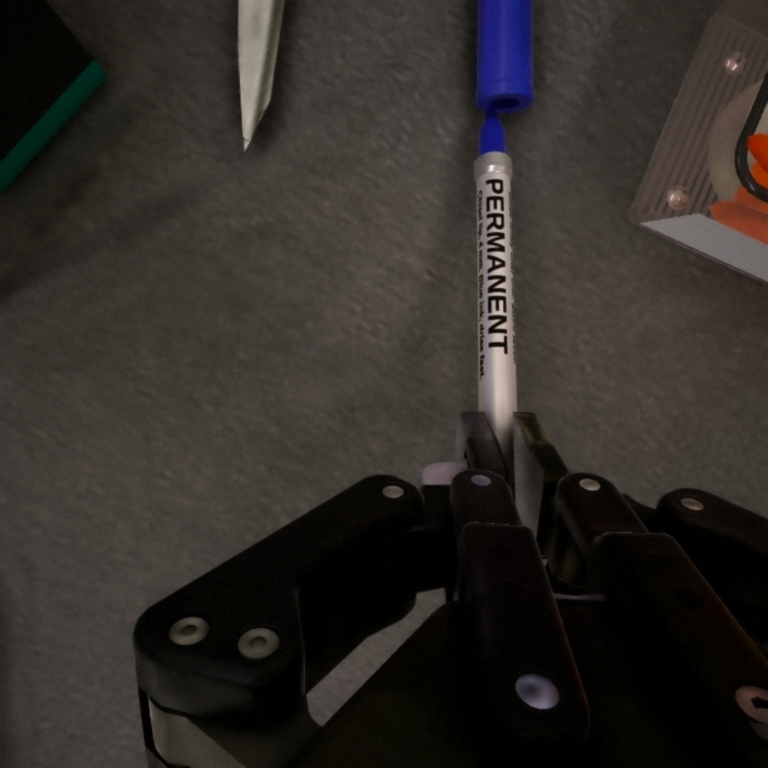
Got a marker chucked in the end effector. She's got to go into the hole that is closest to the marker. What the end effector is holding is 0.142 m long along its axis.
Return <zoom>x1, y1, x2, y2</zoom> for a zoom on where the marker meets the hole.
<zoom>410, 70, 540, 200</zoom>
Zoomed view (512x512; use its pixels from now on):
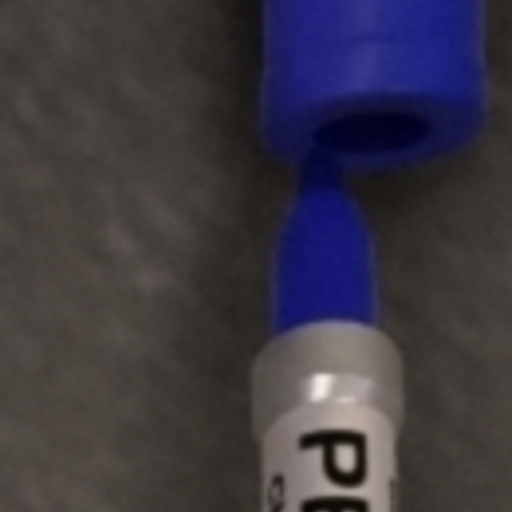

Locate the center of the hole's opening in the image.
(372, 133)

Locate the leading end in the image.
(320, 146)

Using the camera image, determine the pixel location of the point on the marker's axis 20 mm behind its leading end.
(324, 341)

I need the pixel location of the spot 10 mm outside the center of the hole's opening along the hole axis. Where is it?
(370, 254)

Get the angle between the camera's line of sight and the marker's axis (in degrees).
47

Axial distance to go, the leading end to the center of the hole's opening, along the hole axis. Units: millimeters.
2.1 mm

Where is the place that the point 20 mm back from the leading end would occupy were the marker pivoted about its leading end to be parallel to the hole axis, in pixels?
(318, 389)

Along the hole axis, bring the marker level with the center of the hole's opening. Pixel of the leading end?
(321, 120)

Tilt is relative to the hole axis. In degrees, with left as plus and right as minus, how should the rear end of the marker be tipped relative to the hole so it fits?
+2°

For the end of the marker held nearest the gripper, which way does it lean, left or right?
right

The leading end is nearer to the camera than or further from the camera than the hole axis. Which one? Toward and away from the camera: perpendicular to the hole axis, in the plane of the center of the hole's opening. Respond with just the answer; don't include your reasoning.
Nearer

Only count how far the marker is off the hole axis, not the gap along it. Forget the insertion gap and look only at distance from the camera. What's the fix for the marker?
Move it away from the camera.

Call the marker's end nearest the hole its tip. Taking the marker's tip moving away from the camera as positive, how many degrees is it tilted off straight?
24°

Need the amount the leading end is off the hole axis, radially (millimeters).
5.9
